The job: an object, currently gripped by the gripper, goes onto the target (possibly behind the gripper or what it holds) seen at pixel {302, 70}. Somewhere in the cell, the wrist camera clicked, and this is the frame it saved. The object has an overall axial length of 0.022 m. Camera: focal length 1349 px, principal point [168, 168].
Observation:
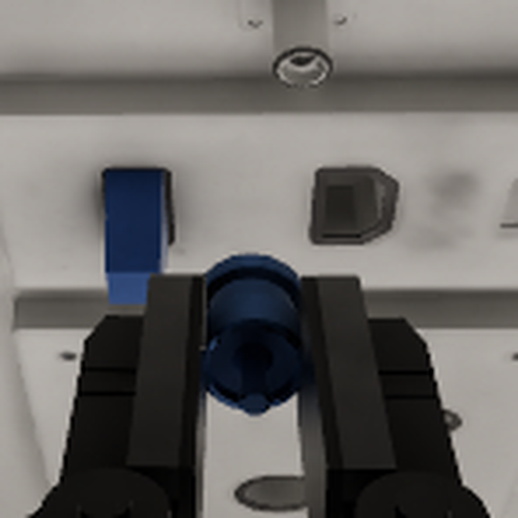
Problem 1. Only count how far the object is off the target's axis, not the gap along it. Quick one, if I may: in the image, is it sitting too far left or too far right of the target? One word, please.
left

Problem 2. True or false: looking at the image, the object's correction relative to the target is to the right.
True

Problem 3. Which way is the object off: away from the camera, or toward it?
away

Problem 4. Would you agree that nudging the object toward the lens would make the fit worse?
No

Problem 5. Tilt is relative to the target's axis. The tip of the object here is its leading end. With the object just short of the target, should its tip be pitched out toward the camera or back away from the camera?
Out toward the camera
